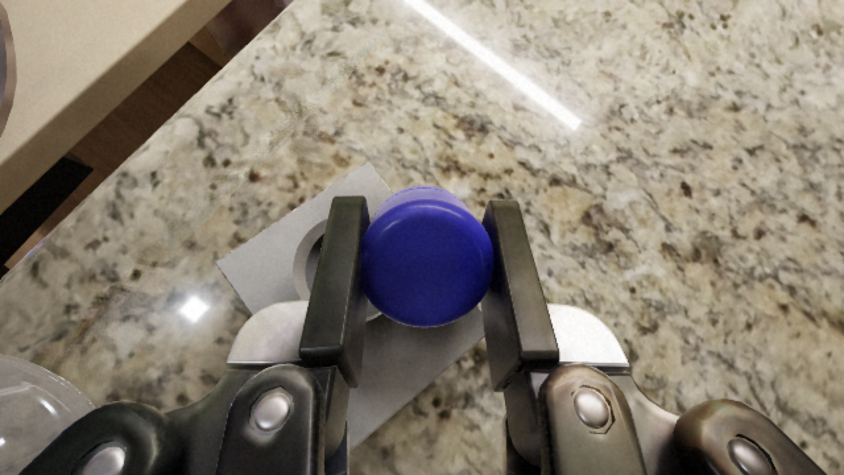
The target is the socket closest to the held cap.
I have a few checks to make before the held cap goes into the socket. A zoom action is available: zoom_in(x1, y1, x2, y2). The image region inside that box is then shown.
zoom_in(220, 60, 590, 430)
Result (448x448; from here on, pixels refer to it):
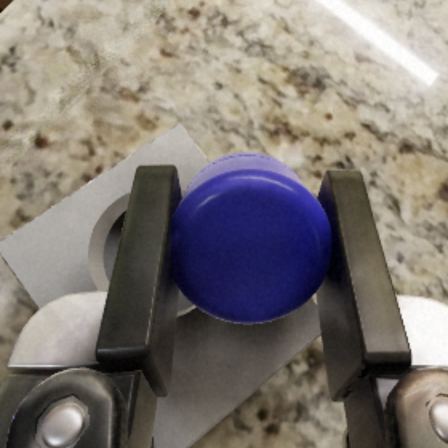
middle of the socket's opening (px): (157, 251)
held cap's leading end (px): (245, 217)
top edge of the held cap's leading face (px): (247, 152)
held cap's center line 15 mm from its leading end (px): (249, 242)
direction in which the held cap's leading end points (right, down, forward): [-0.04, -0.32, 0.95]
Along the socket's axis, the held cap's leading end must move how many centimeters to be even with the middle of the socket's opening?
Unclear from nearly end-on: probably 0.60 to 1.70 cm. A look from the side would settle it.
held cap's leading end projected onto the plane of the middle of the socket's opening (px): (242, 221)
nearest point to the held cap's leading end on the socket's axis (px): (153, 249)
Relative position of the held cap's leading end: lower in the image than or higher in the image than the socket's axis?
higher
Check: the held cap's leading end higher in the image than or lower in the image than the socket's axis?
higher
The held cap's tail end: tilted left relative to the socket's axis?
yes
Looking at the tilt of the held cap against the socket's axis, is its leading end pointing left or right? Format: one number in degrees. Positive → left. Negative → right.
-3
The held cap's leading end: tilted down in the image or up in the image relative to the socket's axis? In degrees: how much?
28° up
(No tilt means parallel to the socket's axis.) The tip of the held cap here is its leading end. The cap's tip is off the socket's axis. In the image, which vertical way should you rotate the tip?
Down
